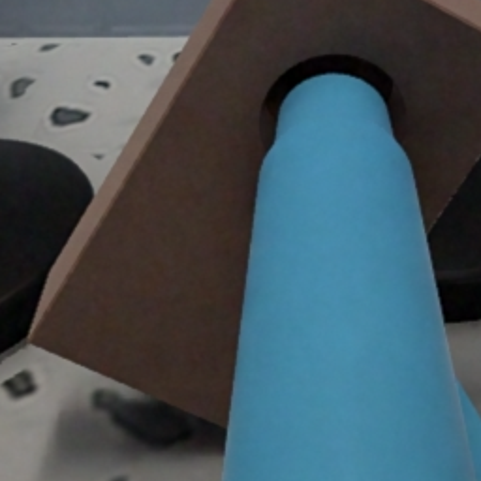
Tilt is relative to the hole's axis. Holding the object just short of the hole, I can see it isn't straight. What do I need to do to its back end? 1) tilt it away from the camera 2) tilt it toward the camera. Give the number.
2

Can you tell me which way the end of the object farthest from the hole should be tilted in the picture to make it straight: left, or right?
Right

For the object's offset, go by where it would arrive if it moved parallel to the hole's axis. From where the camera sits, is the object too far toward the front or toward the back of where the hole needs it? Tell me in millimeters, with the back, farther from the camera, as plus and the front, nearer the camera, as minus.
-1.7 mm
